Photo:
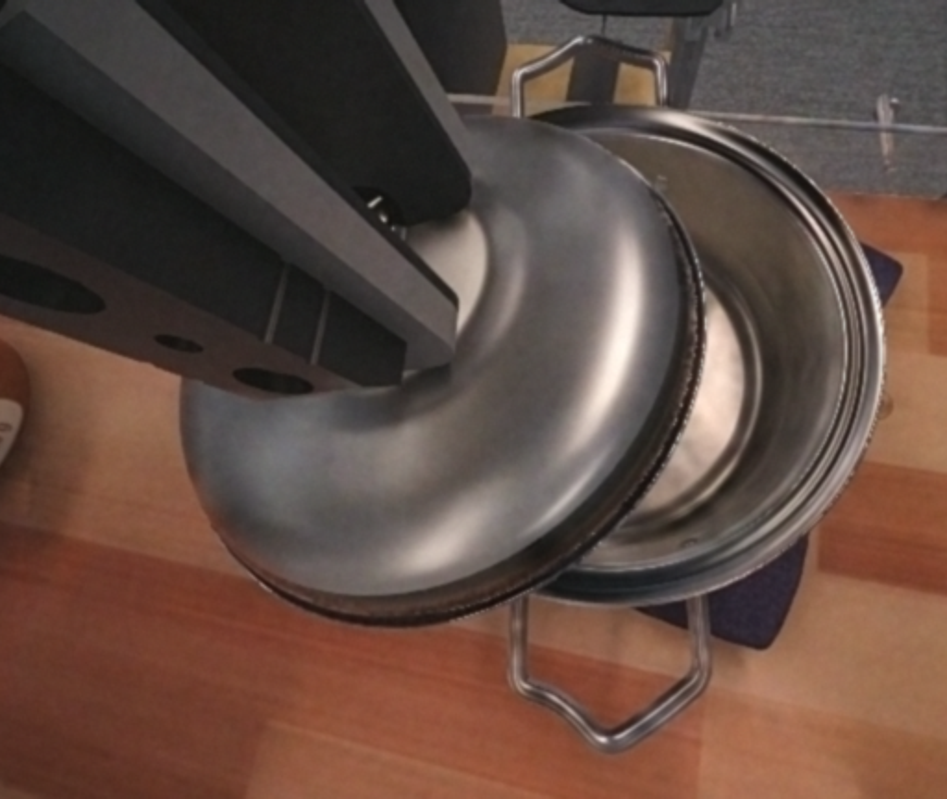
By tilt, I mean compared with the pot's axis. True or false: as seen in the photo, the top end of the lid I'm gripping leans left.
True
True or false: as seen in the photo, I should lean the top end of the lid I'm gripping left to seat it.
False
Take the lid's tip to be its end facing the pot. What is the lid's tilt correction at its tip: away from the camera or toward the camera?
The tip needs 10° away from the camera.
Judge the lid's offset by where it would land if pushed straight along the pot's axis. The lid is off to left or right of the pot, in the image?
Left
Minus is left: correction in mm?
29.8 mm
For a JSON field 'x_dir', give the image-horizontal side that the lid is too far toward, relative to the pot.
left
